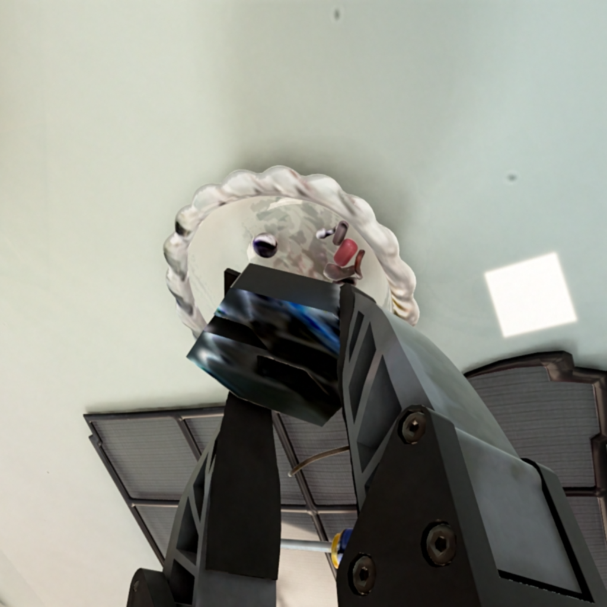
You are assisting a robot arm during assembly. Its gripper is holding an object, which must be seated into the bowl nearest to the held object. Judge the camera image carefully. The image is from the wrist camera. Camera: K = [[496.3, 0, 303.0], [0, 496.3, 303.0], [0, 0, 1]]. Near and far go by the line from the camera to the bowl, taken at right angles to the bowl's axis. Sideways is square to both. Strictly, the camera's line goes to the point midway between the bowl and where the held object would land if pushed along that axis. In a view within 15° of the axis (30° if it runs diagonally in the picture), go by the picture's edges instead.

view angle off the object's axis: 37 degrees
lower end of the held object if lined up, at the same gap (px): (270, 319)

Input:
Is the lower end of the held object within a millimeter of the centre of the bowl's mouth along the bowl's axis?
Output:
no
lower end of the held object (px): (293, 328)
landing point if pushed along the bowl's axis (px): (303, 310)
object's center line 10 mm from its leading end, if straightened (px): (283, 345)
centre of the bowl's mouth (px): (281, 301)
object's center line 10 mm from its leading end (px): (283, 346)
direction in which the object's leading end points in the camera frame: [0.27, -0.49, 0.83]
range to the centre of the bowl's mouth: 17.0 cm
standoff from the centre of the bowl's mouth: 12 mm
